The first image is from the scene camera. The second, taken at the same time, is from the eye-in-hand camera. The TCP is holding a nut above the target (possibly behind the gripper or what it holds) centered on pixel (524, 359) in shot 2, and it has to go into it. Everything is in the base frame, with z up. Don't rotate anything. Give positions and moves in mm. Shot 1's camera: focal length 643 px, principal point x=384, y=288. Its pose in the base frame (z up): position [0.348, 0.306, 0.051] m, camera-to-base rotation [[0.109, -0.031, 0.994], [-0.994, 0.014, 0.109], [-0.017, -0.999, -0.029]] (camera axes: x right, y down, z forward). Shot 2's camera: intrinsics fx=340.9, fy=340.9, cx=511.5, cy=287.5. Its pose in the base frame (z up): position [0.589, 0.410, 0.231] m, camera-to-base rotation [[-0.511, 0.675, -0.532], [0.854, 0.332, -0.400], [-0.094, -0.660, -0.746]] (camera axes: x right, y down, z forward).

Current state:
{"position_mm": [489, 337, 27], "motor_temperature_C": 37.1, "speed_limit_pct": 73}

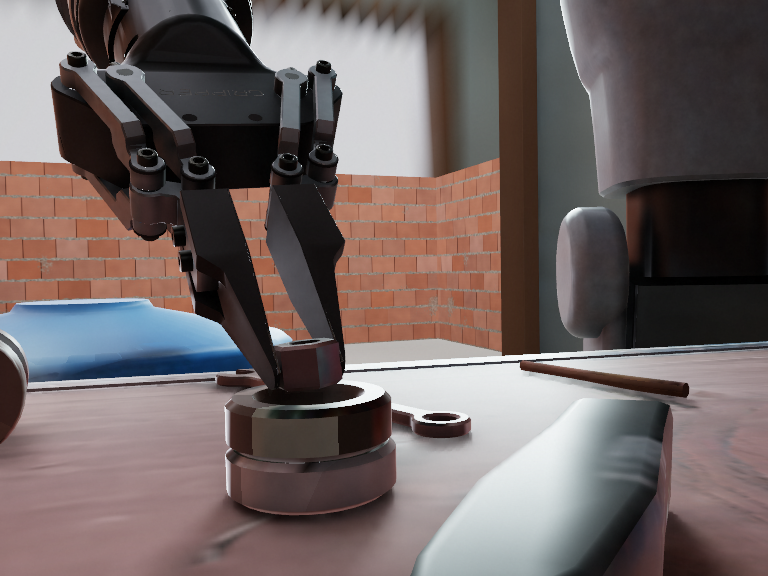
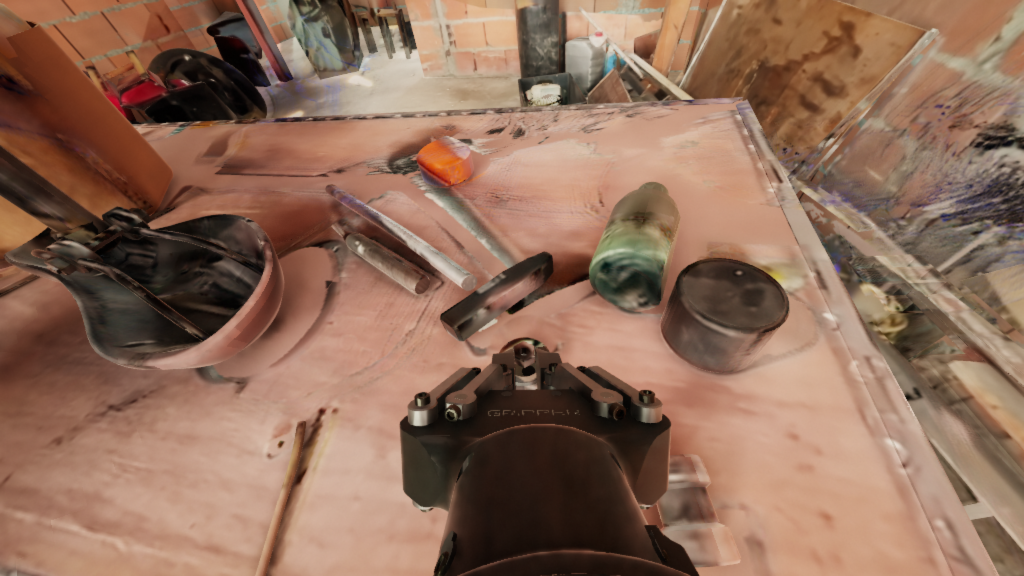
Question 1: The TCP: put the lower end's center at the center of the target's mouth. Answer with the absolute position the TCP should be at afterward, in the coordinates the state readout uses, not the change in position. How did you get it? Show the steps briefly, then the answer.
Now at [489, 337, 27]
Move by [0, 0, -2]
x: 489 + 0 = 489
y: 337 + 0 = 337
z: 27 - 2 = 25
So: [489, 337, 25]
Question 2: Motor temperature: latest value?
37.1 C
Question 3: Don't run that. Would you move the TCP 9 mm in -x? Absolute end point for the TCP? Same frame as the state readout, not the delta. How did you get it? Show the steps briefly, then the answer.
Now at [489, 337, 27]
Move by [-9, 0, 0]
x: 489 - 9 = 480
y: 337 + 0 = 337
z: 27 + 0 = 27
So: [480, 337, 27]
